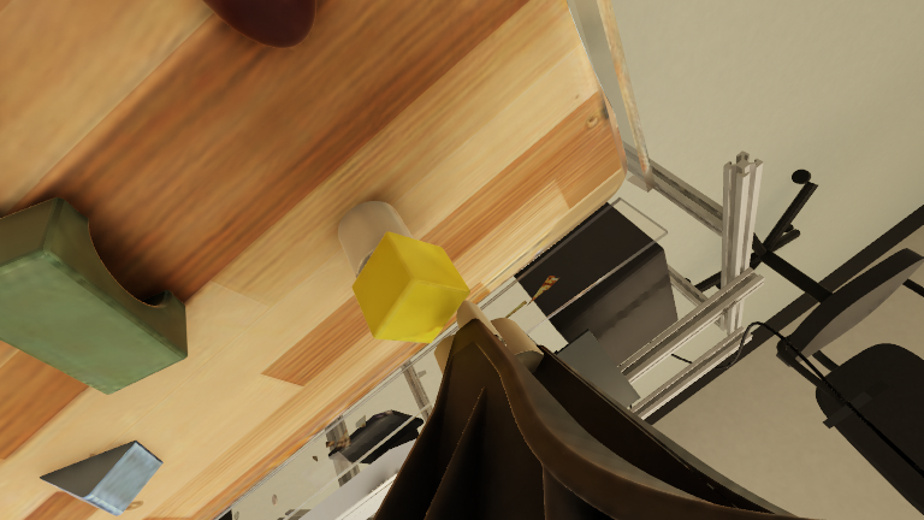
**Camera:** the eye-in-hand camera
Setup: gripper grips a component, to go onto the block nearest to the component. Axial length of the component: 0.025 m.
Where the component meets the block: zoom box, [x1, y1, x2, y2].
[300, 120, 580, 400]
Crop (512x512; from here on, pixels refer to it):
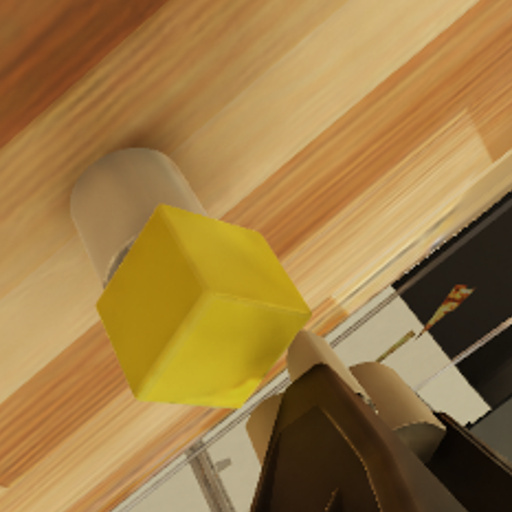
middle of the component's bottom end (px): [321, 398]
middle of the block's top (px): [228, 358]
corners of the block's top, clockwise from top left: [211, 293], [316, 315], [241, 411], [134, 403]
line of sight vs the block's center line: 54°
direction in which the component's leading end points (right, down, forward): [-0.27, -0.30, 0.92]
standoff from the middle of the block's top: 13.1 mm
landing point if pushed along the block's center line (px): [292, 352]
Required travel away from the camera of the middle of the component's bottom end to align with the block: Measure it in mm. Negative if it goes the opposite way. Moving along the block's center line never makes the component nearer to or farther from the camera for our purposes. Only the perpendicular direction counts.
-10.4
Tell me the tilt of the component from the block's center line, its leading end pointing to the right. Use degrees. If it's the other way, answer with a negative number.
1
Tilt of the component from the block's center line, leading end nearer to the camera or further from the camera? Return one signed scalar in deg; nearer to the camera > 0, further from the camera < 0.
-27
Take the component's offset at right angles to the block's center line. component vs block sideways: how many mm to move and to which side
12.1 mm, left
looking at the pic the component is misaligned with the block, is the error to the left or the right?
to the right
